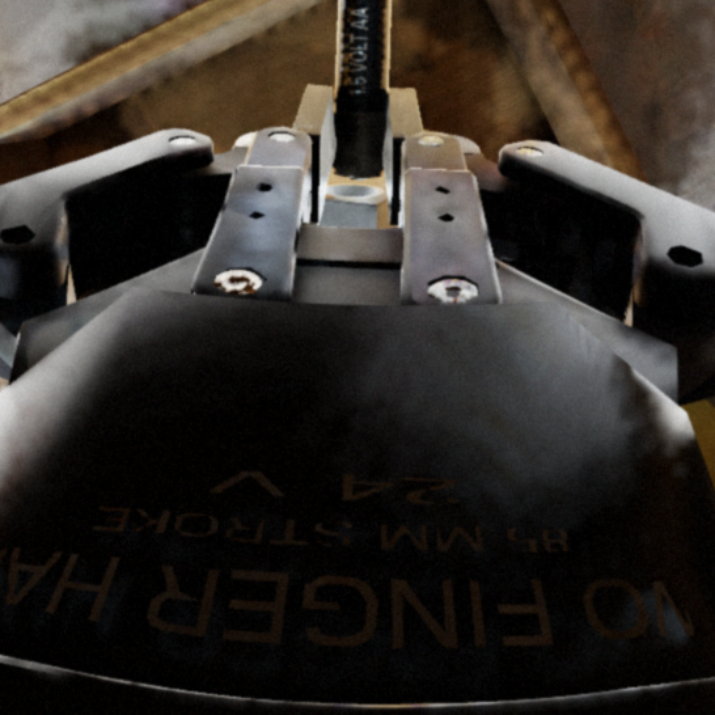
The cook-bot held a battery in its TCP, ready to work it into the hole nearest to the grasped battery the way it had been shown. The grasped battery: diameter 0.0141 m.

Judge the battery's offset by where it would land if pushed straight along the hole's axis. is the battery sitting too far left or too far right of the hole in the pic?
too far right

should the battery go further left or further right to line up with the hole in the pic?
further left

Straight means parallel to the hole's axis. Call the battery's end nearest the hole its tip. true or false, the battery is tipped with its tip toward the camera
true
